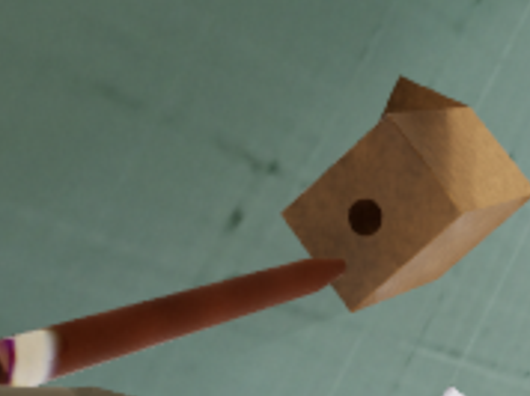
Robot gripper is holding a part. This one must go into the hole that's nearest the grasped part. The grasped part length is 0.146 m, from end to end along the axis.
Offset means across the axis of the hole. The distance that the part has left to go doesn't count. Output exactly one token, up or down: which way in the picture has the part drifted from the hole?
down

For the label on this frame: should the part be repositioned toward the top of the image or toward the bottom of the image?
Top

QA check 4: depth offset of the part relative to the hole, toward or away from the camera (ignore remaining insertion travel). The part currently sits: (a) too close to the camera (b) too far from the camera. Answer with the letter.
b

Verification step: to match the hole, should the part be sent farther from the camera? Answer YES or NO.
NO
